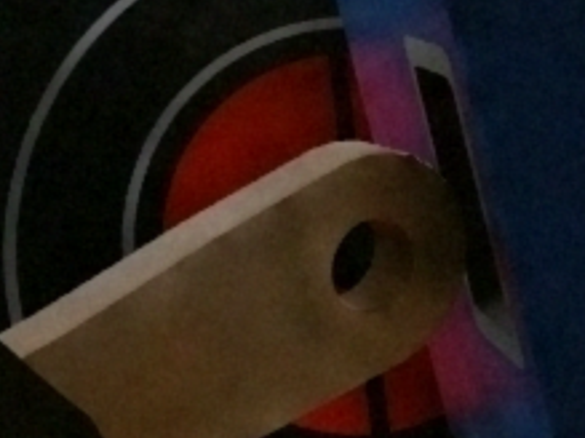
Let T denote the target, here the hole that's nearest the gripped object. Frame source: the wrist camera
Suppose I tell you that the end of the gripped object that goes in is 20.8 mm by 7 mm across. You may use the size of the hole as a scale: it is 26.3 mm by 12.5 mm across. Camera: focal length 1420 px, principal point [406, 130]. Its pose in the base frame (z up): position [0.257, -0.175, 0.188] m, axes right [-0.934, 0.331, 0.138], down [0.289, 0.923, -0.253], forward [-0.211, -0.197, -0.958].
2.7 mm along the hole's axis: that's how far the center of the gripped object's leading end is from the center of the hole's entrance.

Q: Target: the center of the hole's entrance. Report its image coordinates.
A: [462, 199]
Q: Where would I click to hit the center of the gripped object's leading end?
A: [443, 208]
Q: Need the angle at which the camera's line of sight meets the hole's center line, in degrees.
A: 76
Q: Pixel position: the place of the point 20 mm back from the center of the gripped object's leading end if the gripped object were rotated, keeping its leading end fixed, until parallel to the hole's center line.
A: [243, 273]
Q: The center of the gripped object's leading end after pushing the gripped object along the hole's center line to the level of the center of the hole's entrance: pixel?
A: [469, 200]
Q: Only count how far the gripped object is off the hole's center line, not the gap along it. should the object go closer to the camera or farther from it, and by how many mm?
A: farther from the camera, 2.6 mm
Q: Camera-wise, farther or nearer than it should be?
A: Nearer
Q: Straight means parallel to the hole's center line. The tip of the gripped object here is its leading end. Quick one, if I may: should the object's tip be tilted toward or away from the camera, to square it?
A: Toward
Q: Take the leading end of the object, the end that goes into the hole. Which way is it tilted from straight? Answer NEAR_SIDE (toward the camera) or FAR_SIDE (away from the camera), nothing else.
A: FAR_SIDE
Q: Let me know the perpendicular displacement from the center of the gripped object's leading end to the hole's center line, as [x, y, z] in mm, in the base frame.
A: [0.0, -0.7, -2.5]
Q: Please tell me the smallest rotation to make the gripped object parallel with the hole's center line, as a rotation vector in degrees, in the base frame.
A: [0, 15, -12]
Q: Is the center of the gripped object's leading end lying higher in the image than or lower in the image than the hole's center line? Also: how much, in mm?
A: 0.3 mm lower
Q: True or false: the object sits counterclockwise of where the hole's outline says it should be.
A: False.
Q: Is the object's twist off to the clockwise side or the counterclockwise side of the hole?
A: clockwise
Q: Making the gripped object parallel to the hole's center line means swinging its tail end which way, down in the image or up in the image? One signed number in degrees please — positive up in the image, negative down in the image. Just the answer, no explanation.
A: 9
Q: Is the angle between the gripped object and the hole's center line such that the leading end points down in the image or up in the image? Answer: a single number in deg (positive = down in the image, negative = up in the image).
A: -9
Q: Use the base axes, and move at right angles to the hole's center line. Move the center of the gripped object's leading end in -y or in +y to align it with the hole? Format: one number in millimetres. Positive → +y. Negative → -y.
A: -0.7
